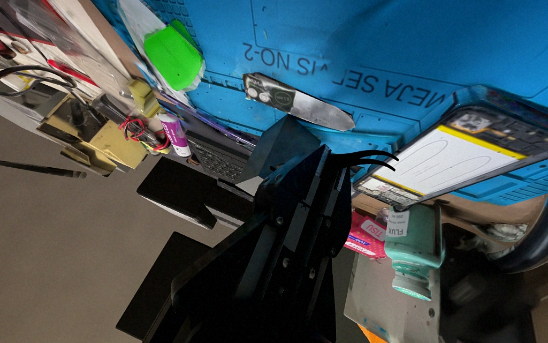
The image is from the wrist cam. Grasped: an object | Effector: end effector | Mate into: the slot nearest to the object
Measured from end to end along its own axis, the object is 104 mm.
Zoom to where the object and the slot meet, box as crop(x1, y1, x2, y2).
crop(230, 120, 330, 220)
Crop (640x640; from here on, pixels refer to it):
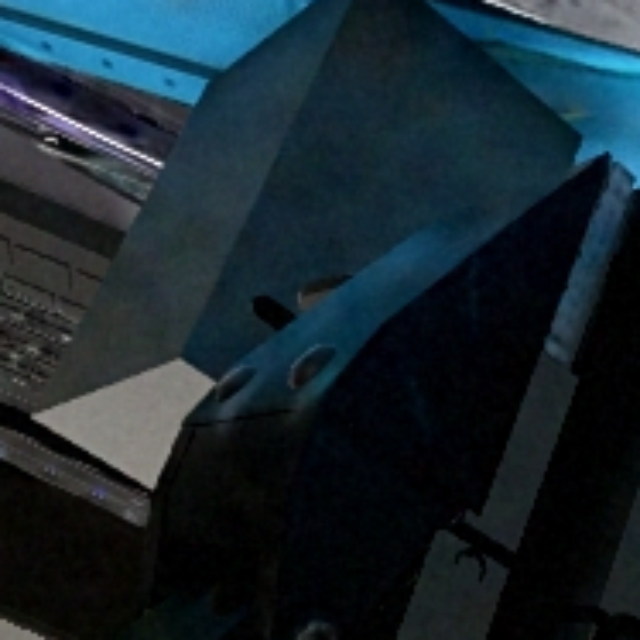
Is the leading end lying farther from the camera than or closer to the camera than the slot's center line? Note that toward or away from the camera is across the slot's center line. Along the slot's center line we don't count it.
closer
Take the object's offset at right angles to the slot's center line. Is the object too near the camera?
Yes
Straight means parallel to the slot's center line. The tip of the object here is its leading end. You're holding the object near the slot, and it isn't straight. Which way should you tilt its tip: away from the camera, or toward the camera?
toward
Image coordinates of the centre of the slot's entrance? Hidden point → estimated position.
(283, 320)
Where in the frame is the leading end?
(312, 307)
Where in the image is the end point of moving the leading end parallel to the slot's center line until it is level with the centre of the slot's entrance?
(274, 322)
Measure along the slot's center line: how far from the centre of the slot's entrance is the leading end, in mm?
11 mm
